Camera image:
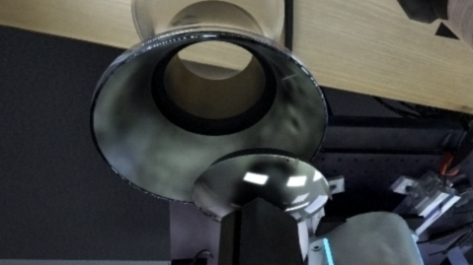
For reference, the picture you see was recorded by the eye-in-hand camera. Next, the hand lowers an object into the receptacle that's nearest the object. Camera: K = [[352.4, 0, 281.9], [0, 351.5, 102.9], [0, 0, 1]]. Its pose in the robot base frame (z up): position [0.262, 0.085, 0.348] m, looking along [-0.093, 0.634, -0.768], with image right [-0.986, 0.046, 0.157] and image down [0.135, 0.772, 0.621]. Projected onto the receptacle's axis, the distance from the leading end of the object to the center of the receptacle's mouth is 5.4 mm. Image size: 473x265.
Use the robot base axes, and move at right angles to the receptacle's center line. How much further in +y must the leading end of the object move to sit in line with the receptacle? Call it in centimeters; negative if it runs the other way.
-2.22

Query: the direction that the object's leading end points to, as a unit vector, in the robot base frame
[-0.12, -0.07, -0.99]

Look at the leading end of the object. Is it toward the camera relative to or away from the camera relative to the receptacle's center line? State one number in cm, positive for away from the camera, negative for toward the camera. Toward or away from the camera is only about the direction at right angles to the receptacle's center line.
+2.12

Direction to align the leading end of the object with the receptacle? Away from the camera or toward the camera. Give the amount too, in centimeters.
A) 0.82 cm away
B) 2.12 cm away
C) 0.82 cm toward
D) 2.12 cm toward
D

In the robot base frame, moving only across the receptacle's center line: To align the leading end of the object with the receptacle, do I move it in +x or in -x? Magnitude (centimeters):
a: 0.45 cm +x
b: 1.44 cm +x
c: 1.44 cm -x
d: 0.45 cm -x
b

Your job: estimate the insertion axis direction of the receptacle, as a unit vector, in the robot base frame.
[0.00, 0.00, -1.00]

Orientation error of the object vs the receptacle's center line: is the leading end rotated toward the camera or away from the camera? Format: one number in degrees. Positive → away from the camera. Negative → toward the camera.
-4

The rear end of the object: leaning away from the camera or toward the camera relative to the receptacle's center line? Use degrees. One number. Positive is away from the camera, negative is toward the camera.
+4

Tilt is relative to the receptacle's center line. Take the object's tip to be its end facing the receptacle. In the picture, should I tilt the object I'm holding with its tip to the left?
Yes

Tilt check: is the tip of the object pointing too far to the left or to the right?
right

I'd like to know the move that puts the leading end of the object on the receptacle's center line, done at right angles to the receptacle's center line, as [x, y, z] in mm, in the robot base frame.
[14.4, -22.2, 0.0]

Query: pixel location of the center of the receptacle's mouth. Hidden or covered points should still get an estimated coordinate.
[214, 136]

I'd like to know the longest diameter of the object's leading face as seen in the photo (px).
114 px

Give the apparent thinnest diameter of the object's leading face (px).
66 px

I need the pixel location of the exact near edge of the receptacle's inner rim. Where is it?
[201, 38]

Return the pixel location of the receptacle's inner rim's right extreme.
[321, 126]

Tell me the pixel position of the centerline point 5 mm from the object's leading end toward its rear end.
[261, 192]

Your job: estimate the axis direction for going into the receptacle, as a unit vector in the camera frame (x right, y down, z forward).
[-0.16, -0.62, 0.77]

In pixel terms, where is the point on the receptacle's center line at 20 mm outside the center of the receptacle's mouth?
[215, 180]

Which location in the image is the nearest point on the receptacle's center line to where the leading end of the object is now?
[215, 146]

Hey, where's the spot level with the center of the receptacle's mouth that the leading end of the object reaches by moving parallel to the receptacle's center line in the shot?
[260, 170]
